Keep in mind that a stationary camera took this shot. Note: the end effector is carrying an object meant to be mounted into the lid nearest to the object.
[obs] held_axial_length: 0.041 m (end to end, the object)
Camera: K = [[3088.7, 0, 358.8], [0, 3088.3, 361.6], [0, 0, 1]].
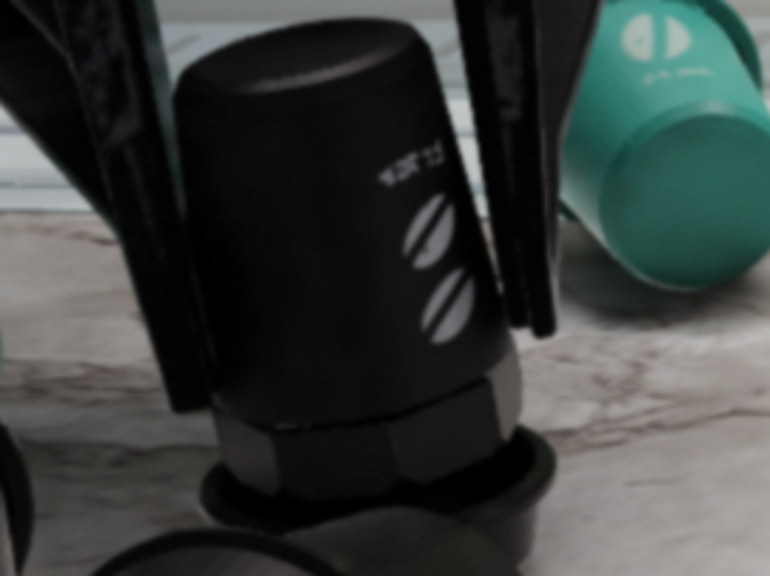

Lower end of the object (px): (377, 438)
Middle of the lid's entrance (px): (376, 468)
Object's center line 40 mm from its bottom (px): (298, 59)
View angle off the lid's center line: 70 degrees
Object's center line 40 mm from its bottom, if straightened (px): (336, 51)
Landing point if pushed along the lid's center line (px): (380, 467)

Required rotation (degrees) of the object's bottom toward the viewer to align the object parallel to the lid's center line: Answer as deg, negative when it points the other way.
+2

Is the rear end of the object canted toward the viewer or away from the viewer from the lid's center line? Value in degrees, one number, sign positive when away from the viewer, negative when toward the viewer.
-2

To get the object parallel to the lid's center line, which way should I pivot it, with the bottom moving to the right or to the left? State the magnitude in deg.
Left, 5 degrees

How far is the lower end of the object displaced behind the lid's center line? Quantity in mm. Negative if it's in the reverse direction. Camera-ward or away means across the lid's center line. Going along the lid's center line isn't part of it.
+0.1
